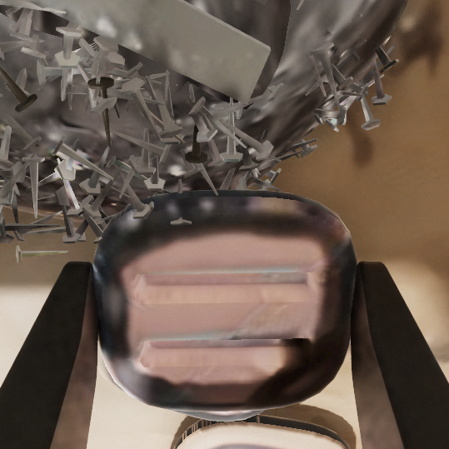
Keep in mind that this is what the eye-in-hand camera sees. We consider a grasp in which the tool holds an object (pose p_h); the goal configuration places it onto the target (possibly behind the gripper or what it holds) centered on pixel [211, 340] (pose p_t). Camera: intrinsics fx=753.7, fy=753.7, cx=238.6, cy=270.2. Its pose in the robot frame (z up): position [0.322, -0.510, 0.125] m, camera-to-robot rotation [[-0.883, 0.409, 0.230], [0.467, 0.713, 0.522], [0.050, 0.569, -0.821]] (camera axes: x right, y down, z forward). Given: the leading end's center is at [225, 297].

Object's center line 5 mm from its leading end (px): [225, 315]
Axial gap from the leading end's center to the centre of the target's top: 1.03 cm
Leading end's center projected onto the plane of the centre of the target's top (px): [223, 265]

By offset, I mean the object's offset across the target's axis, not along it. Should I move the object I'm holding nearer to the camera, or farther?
I should move it farther.

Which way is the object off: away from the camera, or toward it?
toward

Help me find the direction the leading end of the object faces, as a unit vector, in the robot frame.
[0.00, 0.01, -1.00]

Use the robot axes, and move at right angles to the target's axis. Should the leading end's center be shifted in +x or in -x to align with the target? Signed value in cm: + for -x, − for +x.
-1.09

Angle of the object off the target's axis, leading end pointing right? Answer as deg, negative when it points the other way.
0

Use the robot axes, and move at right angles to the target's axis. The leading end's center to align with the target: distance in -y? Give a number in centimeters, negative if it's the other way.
-1.49

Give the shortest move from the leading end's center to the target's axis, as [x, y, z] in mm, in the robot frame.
[10.9, 14.9, 0.0]

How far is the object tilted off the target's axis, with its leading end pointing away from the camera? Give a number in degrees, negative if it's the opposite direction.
0

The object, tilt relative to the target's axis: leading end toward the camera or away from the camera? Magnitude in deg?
0 degrees

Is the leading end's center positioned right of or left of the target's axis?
Right
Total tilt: 1 degree
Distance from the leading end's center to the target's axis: 1.84 cm
